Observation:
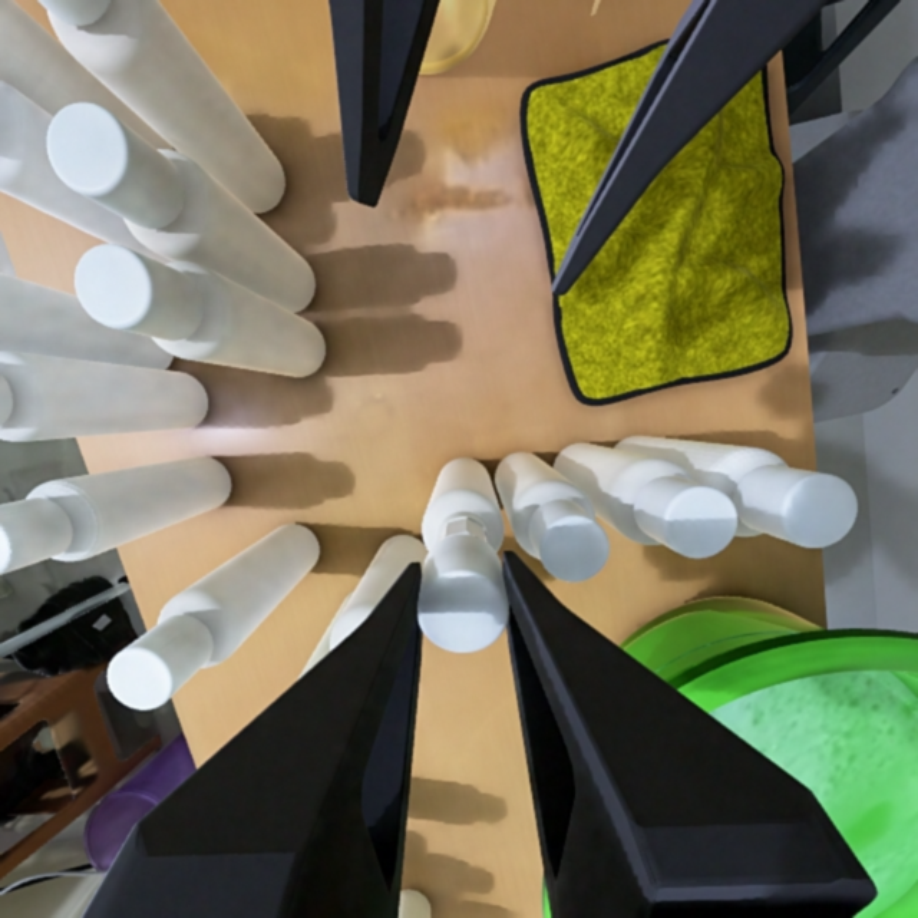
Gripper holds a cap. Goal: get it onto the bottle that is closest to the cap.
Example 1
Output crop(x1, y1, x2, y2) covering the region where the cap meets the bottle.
crop(390, 460, 550, 620)
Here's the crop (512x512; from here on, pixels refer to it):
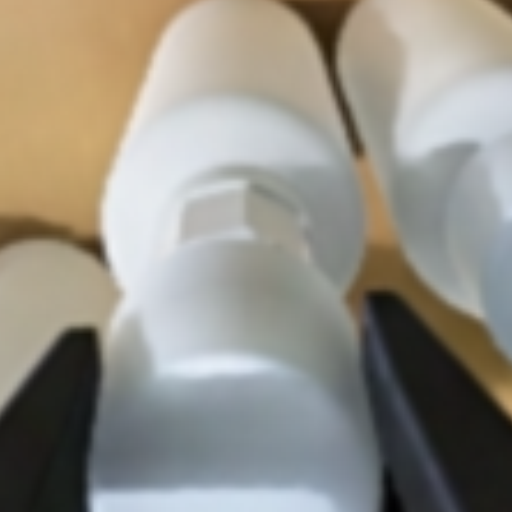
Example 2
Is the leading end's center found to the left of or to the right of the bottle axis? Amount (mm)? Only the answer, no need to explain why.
0 mm
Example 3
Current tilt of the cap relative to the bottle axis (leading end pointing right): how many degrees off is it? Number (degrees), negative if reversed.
-1
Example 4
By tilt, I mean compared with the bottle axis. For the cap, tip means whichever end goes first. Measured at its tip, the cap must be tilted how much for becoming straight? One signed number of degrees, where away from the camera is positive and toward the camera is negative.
+5°
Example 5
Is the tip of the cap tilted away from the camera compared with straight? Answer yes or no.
no
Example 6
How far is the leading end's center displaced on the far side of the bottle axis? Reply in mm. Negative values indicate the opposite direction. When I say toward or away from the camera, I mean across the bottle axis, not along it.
-2
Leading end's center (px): (232, 353)
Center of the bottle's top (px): (233, 312)
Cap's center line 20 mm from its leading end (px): (234, 475)
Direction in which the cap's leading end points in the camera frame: [0.00, -0.23, 0.97]
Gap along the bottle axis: 14 mm
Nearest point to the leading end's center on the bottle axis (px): (232, 367)
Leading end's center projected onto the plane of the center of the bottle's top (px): (233, 299)
